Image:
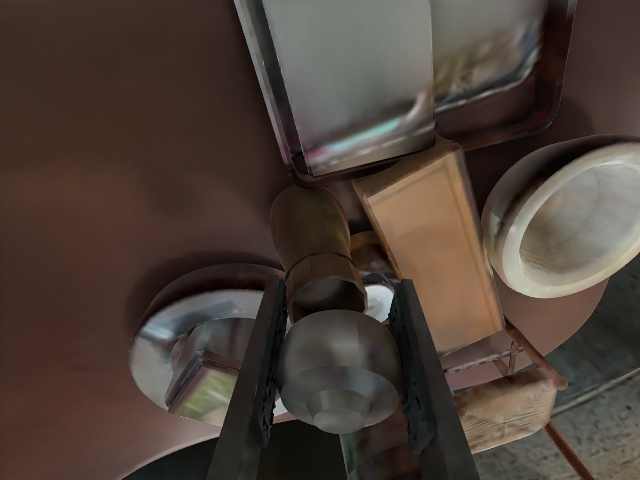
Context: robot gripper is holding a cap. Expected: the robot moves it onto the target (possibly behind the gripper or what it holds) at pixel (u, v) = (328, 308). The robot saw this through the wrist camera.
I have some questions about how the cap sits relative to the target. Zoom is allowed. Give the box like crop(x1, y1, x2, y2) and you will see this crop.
crop(210, 230, 440, 460)
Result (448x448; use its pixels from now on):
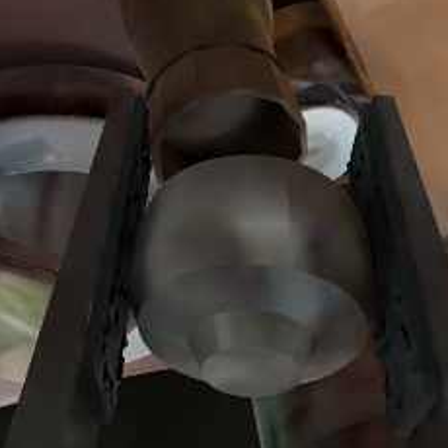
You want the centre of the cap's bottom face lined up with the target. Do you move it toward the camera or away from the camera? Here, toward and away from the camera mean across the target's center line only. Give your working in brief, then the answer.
Leading end at x=251, y=229, target at x=231, y=153
Gap along the axis ≈ 24.1 mm
Pushed straight on, it lands at x=230, y=143
Its miss has a component of 9.4 px toward the camera
Scale that way ≈ 3.26 px/mm
Offset = 9.4 / 3.26 = 2.9 mm
Answer: away
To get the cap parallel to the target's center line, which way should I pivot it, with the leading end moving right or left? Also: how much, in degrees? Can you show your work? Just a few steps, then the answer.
Leading end at x=251, y=229
20 mm back along its center line: x=251, y=333
If it were straight, that would be at x=275, y=328
The difference has a component of 24.3 px left
At about 6.15 px/mm, that's 24.3 / 6.15 = 4.0 mm
Its tail end leans asin(4.0 / 20) = 12° that way, so its leading end points right
Answer: left, 12 degrees
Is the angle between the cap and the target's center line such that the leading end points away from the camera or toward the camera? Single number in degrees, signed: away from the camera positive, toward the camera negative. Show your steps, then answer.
If it were straight, the cap would be seen about 51° from end-on
It's seen about 53° from end-on
Its tail end leans 53 - 51 = 2° away from the camera, so its leading end points toward the camera
Answer: -2
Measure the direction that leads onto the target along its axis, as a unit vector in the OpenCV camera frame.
[-0.14, -0.50, 0.86]
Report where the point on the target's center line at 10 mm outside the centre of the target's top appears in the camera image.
x=238, y=185
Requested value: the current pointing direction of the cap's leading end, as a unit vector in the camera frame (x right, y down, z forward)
[0.05, -0.55, 0.83]
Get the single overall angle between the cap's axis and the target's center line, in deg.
11 degrees
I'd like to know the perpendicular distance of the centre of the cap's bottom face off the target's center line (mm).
2.9 mm
